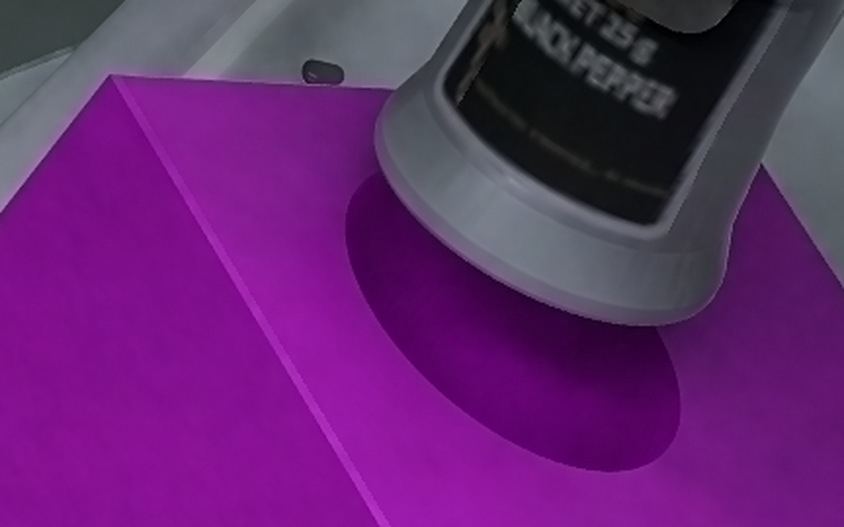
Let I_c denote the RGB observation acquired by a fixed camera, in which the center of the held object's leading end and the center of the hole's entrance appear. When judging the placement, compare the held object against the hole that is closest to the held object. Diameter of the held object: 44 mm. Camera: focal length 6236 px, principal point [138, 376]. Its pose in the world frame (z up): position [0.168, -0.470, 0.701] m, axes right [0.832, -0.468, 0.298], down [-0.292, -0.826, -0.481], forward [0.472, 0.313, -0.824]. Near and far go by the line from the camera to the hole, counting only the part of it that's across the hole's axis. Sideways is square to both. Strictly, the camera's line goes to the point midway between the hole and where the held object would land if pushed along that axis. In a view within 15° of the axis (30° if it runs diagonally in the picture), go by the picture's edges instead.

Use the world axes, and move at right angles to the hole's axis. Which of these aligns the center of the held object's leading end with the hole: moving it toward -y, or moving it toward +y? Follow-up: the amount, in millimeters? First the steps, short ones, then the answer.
Move to the right ≈ 5.4 mm, along [0.42, -0.90, -0.06]
Move away from the viewer ≈ -0.8 mm, along [0.83, 0.41, -0.38]
y: 5.4 × -0.9 + -0.8 × 0.41 = -5.2 mm
So: -y, 5.2 mm
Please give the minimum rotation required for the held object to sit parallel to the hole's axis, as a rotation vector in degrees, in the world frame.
[10, 2, -4]
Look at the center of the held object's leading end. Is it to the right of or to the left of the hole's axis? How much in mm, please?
Left, 5.4 mm
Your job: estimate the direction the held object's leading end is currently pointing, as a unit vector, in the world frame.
[-0.32, -0.30, -0.90]
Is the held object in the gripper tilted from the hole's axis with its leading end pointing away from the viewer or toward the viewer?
Toward
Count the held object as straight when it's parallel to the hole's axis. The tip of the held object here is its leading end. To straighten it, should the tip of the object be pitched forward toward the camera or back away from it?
The tip should be pitched back away from the camera.
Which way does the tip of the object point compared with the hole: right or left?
Right
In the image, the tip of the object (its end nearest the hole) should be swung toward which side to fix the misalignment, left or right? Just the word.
left
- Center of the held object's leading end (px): [543, 211]
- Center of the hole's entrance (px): [514, 315]
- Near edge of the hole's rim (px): [445, 396]
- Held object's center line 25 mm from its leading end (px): [637, 38]
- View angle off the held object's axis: 63°
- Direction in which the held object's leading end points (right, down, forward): [-0.40, 0.77, 0.49]
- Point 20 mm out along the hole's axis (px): [612, 202]
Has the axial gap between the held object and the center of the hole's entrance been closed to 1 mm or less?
No
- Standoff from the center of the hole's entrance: 12.7 mm
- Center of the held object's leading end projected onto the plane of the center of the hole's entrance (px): [481, 282]
